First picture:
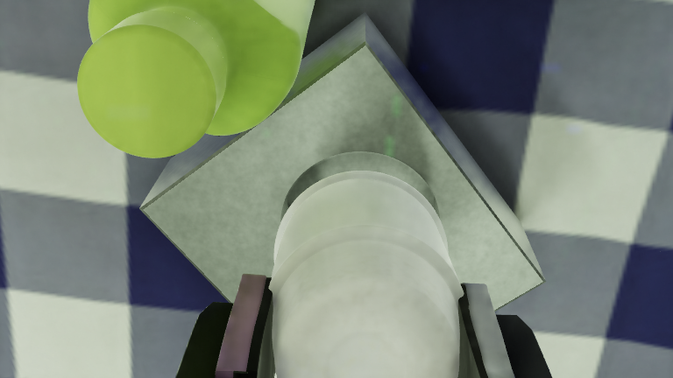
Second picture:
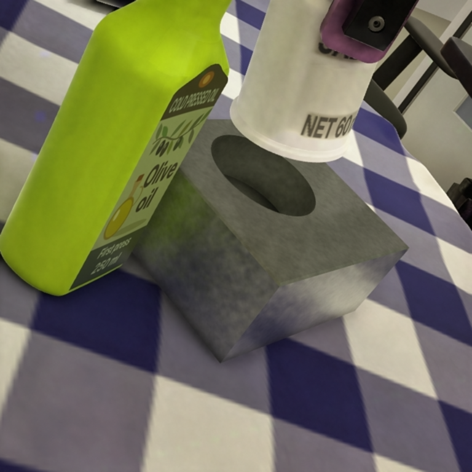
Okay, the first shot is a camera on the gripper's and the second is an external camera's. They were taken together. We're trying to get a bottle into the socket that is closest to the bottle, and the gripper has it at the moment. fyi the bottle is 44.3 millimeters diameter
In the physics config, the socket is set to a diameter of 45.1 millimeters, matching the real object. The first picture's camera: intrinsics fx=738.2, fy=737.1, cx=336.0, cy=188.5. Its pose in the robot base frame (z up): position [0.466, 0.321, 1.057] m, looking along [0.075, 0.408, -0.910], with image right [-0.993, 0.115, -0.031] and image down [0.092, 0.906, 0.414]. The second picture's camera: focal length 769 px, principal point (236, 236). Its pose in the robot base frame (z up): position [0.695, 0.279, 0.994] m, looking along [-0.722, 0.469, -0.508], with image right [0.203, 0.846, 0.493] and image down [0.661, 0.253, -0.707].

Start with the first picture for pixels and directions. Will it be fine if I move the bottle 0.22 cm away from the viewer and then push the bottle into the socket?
Not yet. Tilt the bottle's back end 14° away from the viewer, pivoting on its leading end. Then make that move, and slide it straight in.
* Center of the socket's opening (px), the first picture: (360, 225)
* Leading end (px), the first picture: (360, 255)
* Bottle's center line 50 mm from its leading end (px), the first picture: (364, 326)
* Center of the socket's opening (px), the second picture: (264, 174)
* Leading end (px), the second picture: (289, 127)
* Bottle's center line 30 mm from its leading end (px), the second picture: (316, 51)
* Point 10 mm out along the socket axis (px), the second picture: (278, 153)
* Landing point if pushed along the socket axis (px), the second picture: (259, 171)
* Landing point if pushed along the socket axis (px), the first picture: (360, 218)
